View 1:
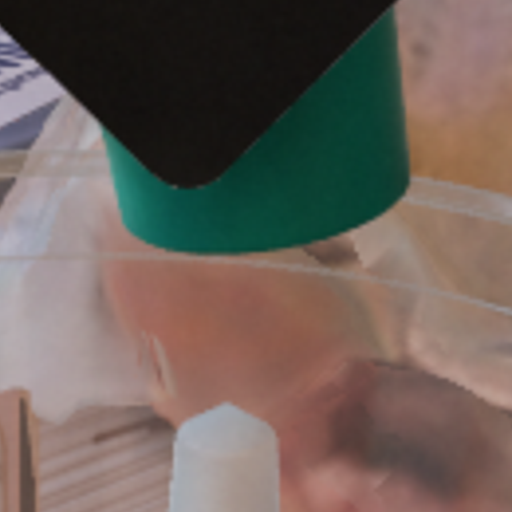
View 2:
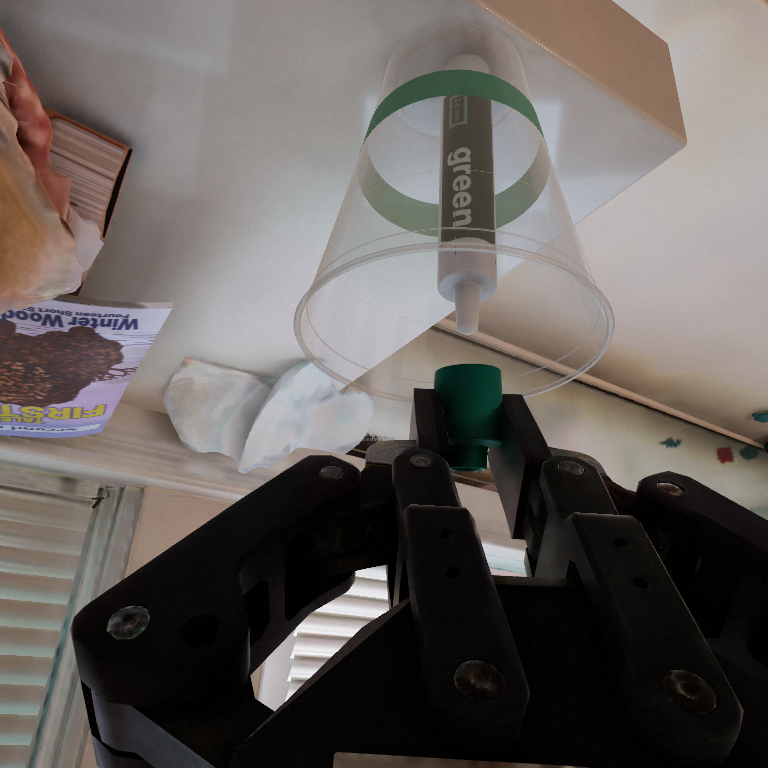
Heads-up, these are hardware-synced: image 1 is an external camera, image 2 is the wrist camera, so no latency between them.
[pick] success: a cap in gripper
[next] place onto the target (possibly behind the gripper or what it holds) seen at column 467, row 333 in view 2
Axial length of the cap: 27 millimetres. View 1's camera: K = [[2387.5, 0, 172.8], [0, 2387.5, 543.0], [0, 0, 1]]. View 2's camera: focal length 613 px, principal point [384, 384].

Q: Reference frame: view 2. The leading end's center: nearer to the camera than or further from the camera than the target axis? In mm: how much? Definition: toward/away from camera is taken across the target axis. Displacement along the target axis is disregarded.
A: nearer, 2 mm

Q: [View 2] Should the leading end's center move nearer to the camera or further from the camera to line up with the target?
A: further

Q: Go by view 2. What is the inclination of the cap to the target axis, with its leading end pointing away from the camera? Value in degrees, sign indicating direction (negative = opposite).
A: -11

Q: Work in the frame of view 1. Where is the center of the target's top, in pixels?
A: [227, 411]

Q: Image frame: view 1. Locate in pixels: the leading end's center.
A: [266, 202]

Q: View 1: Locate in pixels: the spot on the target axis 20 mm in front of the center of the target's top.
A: [237, 80]

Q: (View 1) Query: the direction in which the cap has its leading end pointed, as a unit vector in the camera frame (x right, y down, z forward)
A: [0.17, 0.89, 0.42]

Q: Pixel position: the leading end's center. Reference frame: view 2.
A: [467, 370]

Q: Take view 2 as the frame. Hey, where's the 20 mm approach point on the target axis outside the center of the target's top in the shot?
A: [467, 396]

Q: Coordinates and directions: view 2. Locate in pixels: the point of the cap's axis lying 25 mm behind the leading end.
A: [466, 461]

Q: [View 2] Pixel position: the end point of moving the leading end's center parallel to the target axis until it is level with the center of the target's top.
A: [467, 330]

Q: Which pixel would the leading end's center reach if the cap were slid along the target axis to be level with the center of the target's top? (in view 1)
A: [258, 413]
